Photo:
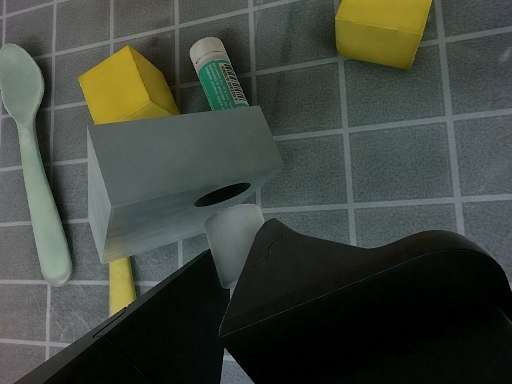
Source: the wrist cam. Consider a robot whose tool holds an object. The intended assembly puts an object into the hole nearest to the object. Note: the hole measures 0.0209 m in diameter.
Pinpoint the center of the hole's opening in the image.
(222, 195)
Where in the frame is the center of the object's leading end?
(231, 216)
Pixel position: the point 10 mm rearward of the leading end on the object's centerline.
(240, 245)
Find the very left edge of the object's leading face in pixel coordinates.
(203, 226)
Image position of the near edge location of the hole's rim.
(220, 188)
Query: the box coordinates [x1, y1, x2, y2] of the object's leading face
[203, 203, 259, 229]
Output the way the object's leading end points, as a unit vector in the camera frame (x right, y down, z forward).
[-0.31, -0.88, 0.37]
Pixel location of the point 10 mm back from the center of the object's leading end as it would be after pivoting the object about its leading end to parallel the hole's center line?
(242, 245)
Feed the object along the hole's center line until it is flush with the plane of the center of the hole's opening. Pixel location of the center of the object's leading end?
(222, 192)
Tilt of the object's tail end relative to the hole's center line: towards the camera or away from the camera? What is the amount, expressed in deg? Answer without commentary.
Towards, 10°
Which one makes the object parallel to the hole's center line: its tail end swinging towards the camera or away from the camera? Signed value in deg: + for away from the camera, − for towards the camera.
+10
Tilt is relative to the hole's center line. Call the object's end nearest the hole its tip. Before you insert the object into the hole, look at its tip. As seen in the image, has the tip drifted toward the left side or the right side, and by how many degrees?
The right side, 3 degrees
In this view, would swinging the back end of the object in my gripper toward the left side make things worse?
Yes
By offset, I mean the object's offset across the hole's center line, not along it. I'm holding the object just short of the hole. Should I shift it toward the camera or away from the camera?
I should shift it away from the camera.
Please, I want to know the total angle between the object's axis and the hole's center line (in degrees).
11°
